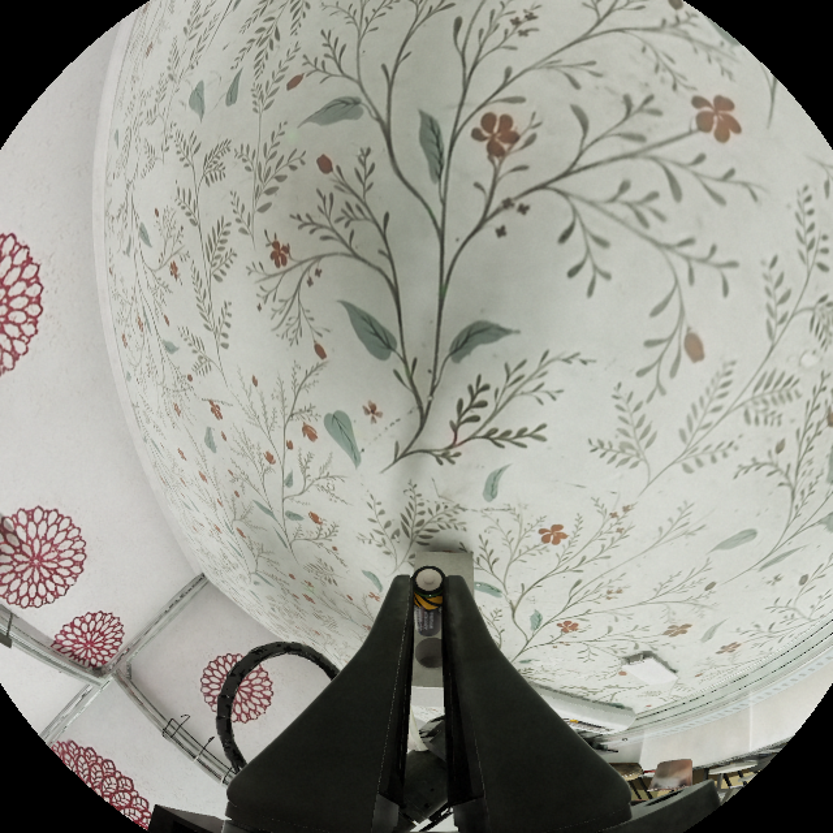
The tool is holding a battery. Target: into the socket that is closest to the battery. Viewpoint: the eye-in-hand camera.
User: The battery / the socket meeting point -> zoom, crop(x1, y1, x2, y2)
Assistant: crop(360, 550, 510, 700)
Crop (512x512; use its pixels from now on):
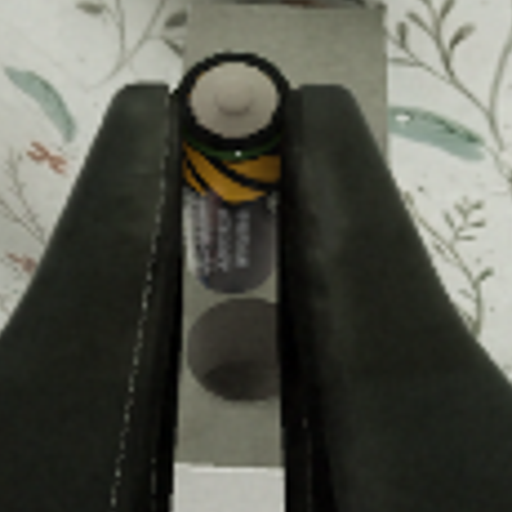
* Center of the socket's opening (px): (246, 348)
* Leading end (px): (232, 256)
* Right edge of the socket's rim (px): (307, 350)
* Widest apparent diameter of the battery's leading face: 90 px
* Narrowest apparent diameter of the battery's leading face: 79 px
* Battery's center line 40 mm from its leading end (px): (233, 115)
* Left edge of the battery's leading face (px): (187, 254)
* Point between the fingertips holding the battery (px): (233, 141)
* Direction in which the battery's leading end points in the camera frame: [0.03, 0.81, 0.59]
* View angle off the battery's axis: 19 degrees
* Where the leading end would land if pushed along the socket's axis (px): (230, 322)
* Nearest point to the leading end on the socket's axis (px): (251, 286)
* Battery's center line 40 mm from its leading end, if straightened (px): (238, 72)
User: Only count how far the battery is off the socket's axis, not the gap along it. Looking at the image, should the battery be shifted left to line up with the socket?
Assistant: No
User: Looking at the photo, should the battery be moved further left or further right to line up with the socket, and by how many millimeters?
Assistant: Further right, 2.3 mm
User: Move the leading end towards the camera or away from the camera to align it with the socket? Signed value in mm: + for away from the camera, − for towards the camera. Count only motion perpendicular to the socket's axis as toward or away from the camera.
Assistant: -3.8
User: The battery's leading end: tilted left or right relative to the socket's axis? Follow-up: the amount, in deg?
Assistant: 0 degrees
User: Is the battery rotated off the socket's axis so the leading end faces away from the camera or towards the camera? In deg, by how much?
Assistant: Away, 6 degrees
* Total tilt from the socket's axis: 6 degrees
